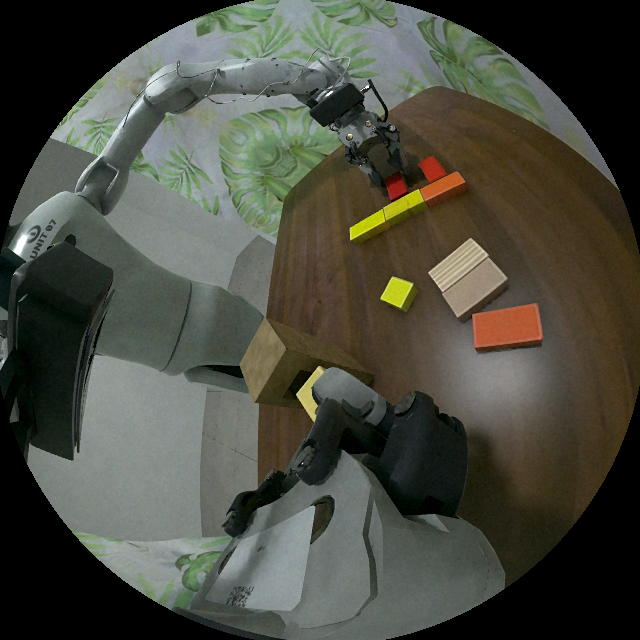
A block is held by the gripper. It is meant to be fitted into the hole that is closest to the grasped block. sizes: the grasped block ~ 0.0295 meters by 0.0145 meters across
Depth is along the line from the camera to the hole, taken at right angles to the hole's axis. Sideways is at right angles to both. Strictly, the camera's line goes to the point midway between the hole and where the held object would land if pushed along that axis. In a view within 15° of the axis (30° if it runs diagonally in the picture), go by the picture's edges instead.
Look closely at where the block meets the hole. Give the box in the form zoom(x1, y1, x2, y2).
zoom(260, 330, 360, 430)
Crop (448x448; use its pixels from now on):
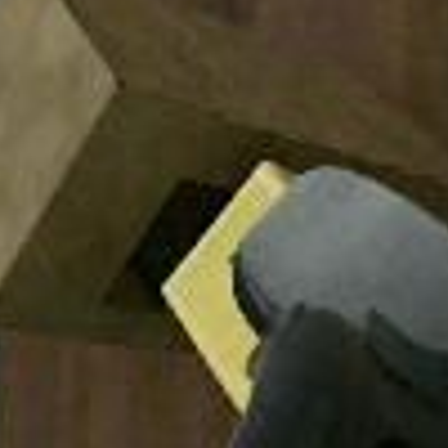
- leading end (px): [237, 236]
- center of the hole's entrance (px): [170, 249]
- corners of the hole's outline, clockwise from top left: [179, 176], [243, 192], [162, 313], [98, 304]
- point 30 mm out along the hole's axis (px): [247, 364]
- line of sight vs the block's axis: 49°
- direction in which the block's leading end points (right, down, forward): [-0.47, -0.40, 0.78]
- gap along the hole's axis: 11.0 mm
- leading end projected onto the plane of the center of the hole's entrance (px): [209, 198]
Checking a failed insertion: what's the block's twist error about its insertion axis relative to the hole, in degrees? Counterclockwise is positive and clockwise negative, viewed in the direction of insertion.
-8°
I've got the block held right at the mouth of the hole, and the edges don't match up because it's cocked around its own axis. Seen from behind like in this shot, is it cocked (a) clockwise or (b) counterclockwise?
a
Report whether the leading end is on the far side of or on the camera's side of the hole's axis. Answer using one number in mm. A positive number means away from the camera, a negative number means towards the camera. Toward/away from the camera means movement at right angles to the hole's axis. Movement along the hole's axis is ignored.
-5.7
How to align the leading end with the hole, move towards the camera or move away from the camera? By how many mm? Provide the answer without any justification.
5.7 mm away
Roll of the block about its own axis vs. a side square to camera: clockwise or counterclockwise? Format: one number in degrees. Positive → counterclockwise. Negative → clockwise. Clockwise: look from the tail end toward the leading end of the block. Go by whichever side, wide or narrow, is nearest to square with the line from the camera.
21
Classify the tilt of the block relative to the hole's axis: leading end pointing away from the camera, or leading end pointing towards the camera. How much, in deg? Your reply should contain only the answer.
2° away
